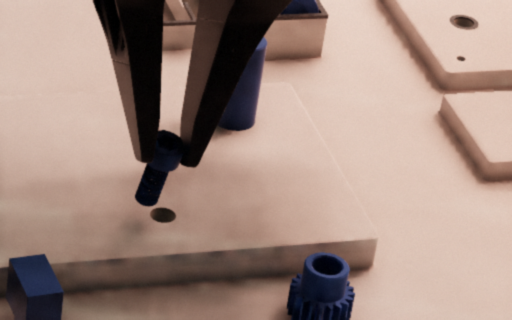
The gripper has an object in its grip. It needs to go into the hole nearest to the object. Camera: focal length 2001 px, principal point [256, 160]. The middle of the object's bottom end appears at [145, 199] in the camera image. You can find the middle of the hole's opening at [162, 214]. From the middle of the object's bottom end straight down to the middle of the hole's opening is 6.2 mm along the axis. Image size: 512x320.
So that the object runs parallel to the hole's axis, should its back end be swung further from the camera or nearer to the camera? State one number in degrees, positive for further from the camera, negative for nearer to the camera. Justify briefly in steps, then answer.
Lower end at [145, 199]
20 mm back along its center line: [161, 159]
If it were straight, that would be at [151, 151]
The difference has a component of 4.6 px nearer to the camera
At about 1.6 px/mm, that's 4.6 / 1.6 = 2.9 mm
Its back end leans asin(2.9 / 20) = 8° that way, so its lower end points further from the camera
So: 8
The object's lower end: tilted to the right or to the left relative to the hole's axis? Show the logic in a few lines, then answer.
Lower end at [145, 199]
20 mm back along its center line: [161, 159]
If it were straight, that would be at [151, 151]
The difference has a component of 10.9 px to the right
At about 2.91 px/mm, that's 10.9 / 2.91 = 3.7 mm
Its back end leans asin(3.7 / 20) = 11° that way, so its lower end points to the left
So: Left
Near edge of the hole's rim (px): [161, 222]
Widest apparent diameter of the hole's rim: 26 px
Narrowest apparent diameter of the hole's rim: 15 px
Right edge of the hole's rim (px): [175, 216]
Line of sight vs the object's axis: 48°
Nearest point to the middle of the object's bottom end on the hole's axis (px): [164, 200]
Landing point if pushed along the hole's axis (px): [144, 213]
